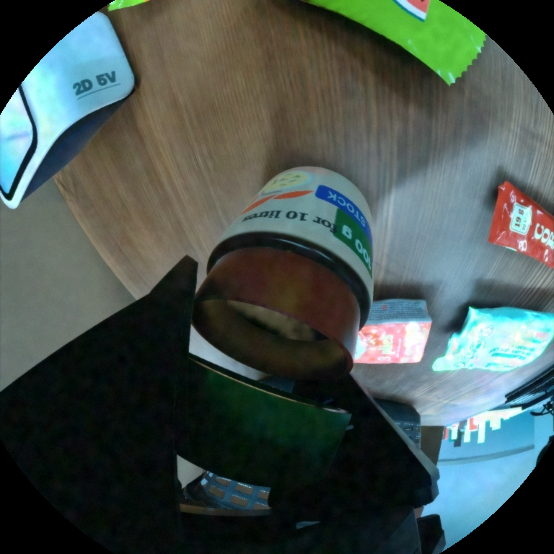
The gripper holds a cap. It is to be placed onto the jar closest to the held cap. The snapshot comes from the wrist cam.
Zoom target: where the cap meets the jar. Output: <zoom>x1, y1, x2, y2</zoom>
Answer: <zoom>110, 190, 430, 510</zoom>
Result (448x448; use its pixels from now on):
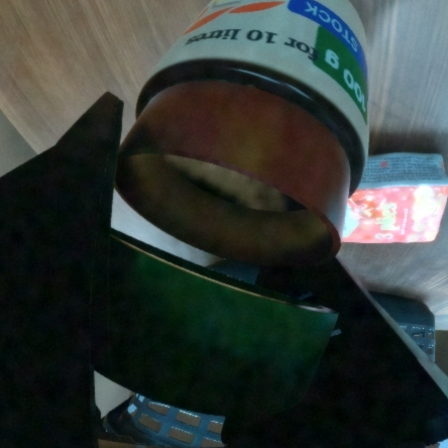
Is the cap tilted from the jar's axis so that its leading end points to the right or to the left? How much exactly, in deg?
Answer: 0°
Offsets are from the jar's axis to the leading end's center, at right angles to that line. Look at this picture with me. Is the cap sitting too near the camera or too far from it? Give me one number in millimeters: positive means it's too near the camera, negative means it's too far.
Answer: -2.9 mm
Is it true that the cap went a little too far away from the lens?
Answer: Yes
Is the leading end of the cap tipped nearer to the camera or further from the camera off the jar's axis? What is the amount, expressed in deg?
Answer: Nearer, 13°
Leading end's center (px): (199, 267)
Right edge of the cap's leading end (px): (327, 307)
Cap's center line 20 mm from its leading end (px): (169, 341)
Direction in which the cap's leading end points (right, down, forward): [0.34, -0.83, 0.43]
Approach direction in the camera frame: [0.31, -0.72, 0.62]
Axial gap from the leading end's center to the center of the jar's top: 11.0 mm
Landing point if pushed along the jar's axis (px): (214, 228)
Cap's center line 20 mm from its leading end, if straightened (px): (168, 344)
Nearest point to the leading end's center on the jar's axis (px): (201, 266)
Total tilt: 13°
